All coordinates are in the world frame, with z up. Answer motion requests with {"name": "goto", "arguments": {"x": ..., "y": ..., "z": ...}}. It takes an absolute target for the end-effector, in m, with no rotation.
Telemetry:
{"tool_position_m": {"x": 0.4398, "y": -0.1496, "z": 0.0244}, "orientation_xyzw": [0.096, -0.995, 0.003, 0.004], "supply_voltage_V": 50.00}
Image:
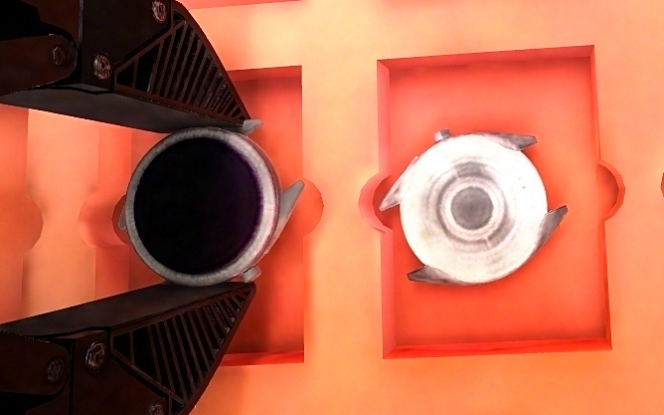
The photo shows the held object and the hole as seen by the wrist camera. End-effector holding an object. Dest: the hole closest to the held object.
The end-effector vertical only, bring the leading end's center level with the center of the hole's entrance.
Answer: {"name": "goto", "arguments": {"x": 0.4398, "y": -0.1496, "z": 0.0228}}
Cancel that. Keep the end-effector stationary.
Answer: {"name": "goto", "arguments": {"x": 0.4398, "y": -0.1496, "z": 0.0244}}
